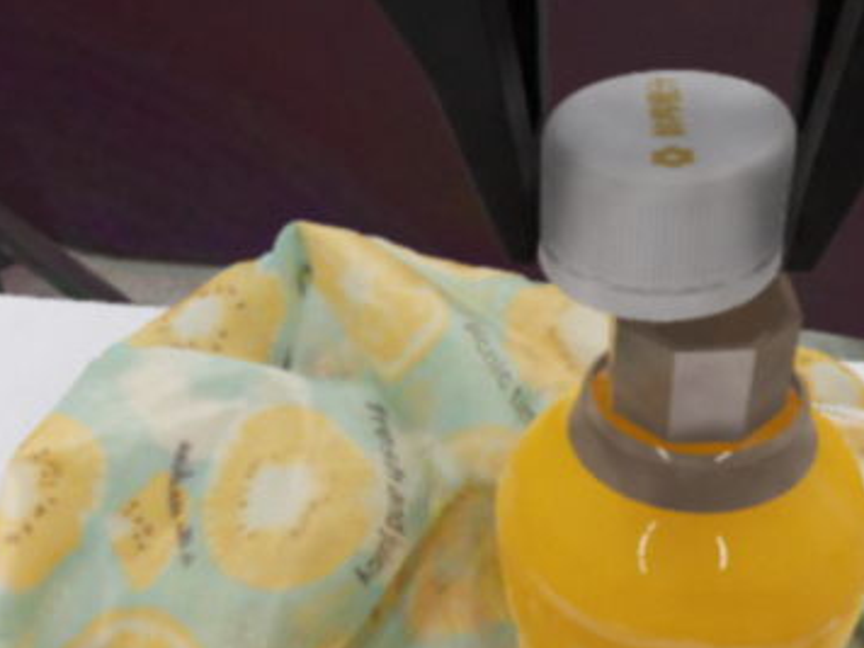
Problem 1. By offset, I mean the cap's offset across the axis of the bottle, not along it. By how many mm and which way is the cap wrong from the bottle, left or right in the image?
6.6 mm left
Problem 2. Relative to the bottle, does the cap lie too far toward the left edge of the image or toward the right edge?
It lies too far toward the left edge.
